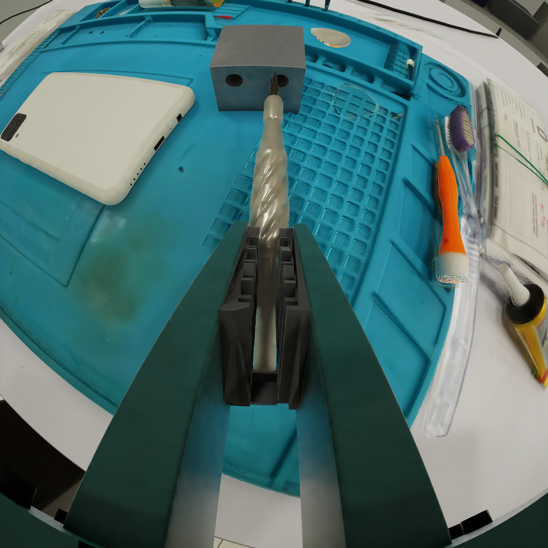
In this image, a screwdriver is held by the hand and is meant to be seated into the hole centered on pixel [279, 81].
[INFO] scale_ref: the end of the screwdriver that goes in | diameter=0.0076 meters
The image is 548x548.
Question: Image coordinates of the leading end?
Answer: (275, 72)
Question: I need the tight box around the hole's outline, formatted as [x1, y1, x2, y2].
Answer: [270, 74, 288, 87]
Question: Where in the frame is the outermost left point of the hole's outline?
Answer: (270, 80)
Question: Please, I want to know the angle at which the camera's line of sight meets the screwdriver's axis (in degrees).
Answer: 41°
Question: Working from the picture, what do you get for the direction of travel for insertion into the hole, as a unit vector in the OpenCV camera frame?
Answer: [0.03, -0.99, 0.17]
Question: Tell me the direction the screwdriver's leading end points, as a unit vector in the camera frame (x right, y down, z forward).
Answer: [0.03, -0.99, 0.11]
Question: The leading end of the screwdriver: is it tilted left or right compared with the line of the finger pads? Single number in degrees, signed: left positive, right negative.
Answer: 0
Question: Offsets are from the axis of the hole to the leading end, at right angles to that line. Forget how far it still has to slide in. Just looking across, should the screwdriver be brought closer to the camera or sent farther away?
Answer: farther away
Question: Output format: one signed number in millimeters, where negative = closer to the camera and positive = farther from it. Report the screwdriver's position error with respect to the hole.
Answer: -8
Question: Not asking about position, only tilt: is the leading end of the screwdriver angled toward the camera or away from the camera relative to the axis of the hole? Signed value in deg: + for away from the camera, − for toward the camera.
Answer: -3
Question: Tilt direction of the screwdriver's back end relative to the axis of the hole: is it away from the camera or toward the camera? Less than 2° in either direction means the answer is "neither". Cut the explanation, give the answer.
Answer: Away
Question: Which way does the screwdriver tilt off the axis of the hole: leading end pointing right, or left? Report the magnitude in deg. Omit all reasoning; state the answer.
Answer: 0°
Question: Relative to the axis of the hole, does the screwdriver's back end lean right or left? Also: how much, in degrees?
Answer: 0°
